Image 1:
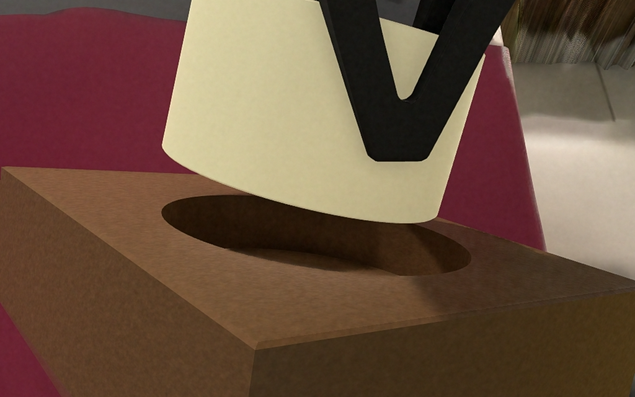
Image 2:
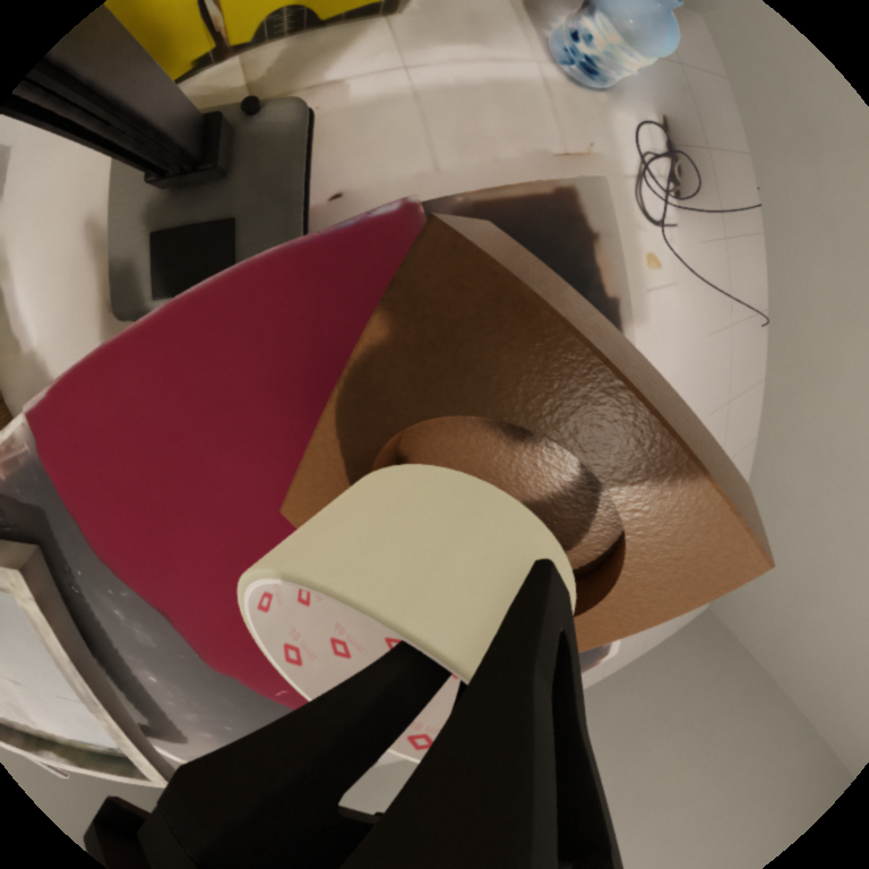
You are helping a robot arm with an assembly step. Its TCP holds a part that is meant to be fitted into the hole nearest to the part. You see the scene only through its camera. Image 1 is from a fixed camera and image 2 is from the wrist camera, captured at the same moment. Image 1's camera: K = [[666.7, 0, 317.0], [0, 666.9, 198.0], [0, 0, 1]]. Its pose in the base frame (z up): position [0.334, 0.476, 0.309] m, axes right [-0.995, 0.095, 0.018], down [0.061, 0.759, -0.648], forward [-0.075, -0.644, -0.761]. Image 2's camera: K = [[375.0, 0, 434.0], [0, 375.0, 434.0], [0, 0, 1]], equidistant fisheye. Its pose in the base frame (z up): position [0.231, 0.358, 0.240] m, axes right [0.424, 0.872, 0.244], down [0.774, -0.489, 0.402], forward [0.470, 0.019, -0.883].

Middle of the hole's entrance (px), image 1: [317, 228]
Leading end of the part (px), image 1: [301, 175]
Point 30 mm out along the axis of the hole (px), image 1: [333, 126]
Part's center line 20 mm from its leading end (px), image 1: [317, 112]
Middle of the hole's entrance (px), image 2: [484, 542]
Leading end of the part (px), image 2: [443, 580]
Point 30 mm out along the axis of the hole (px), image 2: [445, 613]
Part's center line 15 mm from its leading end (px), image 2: [423, 612]
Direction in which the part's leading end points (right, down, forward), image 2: [0.42, -0.36, 0.83]
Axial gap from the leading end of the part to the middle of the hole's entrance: 13.1 mm
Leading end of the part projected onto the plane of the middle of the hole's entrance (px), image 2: [459, 554]
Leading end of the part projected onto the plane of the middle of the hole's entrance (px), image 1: [295, 217]
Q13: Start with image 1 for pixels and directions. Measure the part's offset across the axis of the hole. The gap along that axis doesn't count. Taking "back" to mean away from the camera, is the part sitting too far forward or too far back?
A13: too far back
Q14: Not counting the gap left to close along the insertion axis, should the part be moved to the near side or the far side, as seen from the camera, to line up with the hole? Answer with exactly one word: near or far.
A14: near
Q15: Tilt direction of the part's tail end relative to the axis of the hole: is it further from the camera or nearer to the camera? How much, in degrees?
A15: 3° nearer
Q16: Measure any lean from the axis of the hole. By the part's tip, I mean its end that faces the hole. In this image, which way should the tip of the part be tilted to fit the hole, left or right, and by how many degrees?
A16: Right, 6 degrees
